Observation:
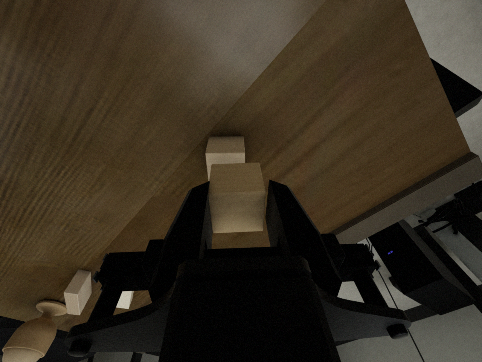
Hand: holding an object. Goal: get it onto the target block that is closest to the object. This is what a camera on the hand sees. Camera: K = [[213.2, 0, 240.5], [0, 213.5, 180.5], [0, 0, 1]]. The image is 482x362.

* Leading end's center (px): (236, 182)
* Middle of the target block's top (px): (225, 169)
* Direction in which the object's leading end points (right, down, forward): [-0.04, -0.58, 0.82]
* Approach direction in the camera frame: [-0.02, -0.59, 0.81]
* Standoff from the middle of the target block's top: 26 mm
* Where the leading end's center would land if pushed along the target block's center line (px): (235, 160)
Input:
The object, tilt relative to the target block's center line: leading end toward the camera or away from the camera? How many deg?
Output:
1° away
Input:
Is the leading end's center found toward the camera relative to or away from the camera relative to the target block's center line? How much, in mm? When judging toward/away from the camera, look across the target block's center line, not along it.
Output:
8 mm toward
